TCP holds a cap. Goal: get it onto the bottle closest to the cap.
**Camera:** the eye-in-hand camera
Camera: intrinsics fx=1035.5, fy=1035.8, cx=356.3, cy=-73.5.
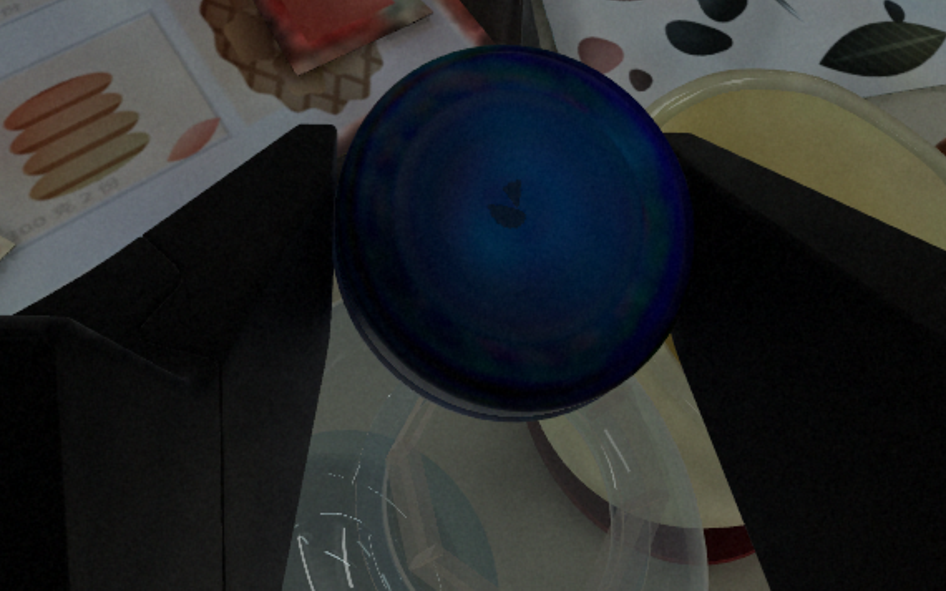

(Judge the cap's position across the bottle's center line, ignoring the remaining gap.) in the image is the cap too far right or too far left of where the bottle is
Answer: too far left

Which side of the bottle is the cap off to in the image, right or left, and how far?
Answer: Left, 6.3 mm

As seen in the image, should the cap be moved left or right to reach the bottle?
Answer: Right

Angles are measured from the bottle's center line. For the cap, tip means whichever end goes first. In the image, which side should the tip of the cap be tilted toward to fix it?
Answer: Left

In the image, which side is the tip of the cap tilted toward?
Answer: Right

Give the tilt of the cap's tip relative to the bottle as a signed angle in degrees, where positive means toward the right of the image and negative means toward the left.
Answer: +7°

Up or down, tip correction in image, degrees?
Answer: Down 10°

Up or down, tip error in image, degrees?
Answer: Up 10°

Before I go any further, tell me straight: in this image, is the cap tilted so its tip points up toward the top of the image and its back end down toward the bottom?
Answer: Yes

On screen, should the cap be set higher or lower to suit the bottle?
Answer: lower

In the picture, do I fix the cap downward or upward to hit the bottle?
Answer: Fix it downward in the picture.

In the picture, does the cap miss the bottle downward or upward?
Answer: It misses upward in the picture.
